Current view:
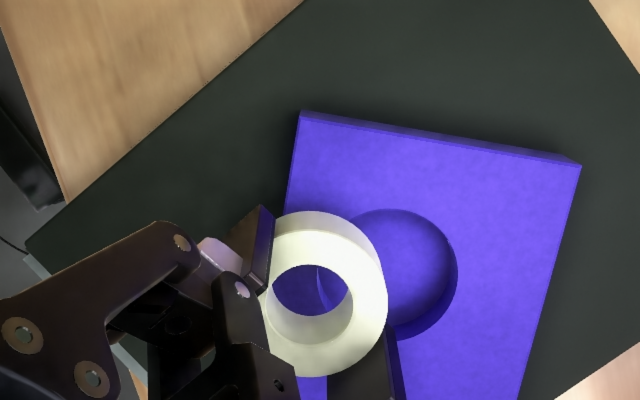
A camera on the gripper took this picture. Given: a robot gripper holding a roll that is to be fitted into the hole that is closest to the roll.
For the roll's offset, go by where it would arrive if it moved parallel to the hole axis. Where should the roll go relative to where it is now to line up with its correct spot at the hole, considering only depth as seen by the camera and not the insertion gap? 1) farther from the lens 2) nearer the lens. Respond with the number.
1

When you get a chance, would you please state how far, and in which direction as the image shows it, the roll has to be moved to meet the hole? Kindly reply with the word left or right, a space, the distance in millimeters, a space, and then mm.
right 24 mm
